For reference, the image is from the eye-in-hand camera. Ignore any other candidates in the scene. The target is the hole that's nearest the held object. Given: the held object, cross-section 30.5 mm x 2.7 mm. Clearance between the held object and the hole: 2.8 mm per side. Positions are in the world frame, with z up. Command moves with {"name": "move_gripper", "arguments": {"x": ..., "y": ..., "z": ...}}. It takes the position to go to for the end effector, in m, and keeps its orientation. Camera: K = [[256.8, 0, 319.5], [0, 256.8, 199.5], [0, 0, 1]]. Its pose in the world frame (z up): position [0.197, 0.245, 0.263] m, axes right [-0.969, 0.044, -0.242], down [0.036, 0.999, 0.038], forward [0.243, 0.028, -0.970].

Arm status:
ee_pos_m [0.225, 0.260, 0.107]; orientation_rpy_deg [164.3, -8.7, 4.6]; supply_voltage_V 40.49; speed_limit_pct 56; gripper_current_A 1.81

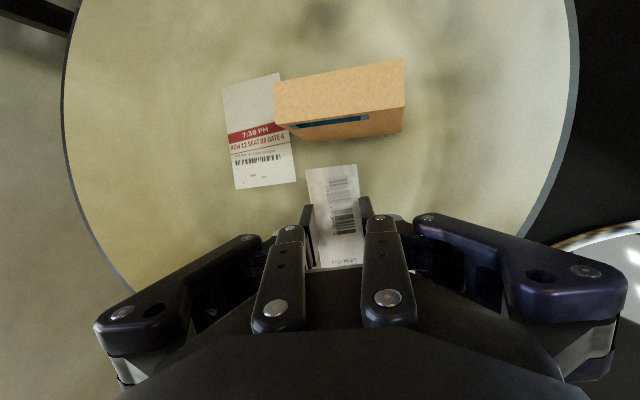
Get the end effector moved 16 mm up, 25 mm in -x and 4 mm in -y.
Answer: {"name": "move_gripper", "arguments": {"x": 0.200, "y": 0.256, "z": 0.123}}
